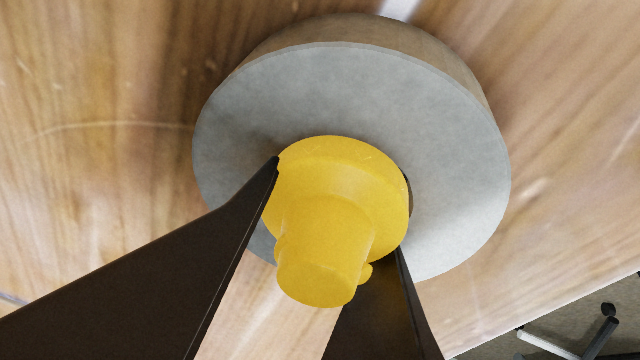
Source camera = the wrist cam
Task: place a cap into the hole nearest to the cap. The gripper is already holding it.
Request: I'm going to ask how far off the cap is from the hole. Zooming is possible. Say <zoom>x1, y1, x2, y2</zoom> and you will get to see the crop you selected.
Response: <zoom>150, 50, 460, 360</zoom>
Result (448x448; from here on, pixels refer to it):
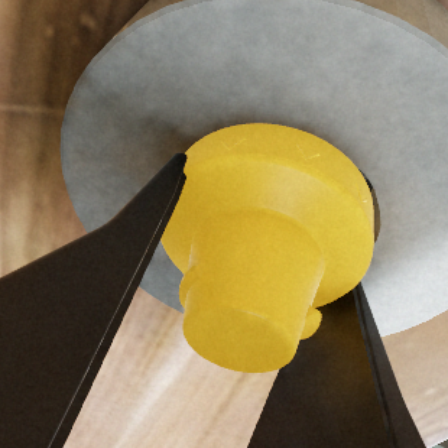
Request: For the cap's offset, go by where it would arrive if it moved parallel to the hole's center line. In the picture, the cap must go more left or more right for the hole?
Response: More right
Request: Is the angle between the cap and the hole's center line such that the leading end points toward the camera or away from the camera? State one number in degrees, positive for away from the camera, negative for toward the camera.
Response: 0.0
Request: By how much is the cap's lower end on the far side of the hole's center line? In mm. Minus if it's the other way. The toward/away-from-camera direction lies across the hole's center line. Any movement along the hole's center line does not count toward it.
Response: -3.8
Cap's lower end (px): (268, 209)
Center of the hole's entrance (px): (272, 218)
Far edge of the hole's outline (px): (258, 282)
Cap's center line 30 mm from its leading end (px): (238, 339)
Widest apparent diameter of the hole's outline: 210 px
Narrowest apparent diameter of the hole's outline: 152 px
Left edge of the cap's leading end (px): (171, 187)
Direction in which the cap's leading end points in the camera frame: [0.19, -0.63, 0.75]
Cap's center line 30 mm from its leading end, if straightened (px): (240, 340)
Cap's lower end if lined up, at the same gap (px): (271, 223)
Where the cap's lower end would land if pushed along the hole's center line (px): (270, 203)
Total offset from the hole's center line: 4.0 mm
